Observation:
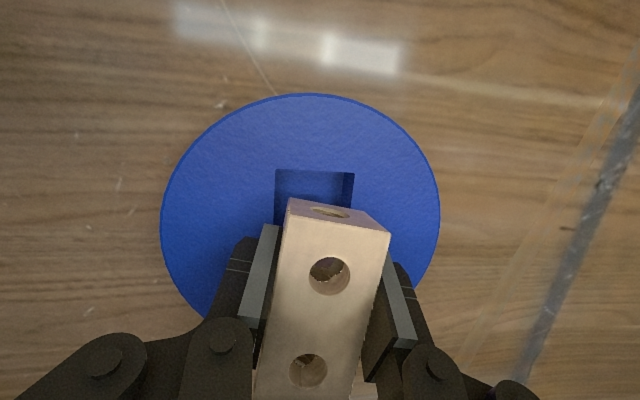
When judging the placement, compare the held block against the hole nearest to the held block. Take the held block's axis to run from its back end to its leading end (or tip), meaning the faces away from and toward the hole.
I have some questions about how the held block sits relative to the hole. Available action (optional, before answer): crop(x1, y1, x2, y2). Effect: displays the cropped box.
crop(190, 50, 540, 400)
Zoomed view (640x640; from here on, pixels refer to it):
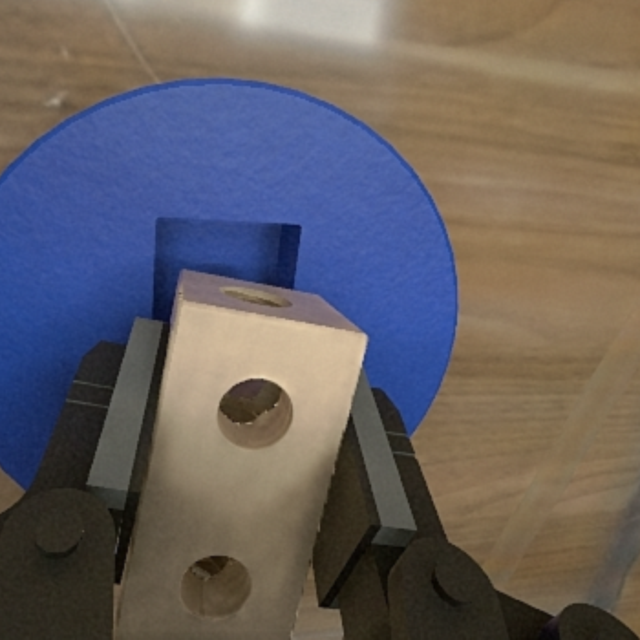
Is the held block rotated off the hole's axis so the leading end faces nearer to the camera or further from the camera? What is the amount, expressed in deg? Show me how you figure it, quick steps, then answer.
If it were straight, the held block would be seen about 36° from end-on
It's seen about 26° from end-on
Its back end leans 36 - 26 = 10° nearer to the camera, so its leading end points further from the camera
So: Further, 10°
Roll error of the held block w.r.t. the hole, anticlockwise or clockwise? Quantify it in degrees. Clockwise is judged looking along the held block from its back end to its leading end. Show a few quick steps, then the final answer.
Across its leading end, its midline runs from (153, 408) to (287, 429)
Matched to the hole, that would run from (151, 417) to (289, 420)
So it's rolled about 8° clockwise
So: Clockwise, 8°
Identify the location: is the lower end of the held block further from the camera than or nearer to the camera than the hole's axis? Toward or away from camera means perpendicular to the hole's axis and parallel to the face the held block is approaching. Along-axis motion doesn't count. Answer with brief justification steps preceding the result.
Leading end at (221, 419), hole at (219, 350)
Gap along the axis ≈ 16.3 mm
Pushed straight in, it lands at (213, 379)
Its miss has a component of 26.3 px further from the camera
Scale that way ≈ 3.63 px/mm
Offset = 26.3 / 3.63 = 7.2 mm
So: Further
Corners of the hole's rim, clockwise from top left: (155, 216), (302, 224), (270, 459), (146, 462)
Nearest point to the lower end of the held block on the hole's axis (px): (228, 387)
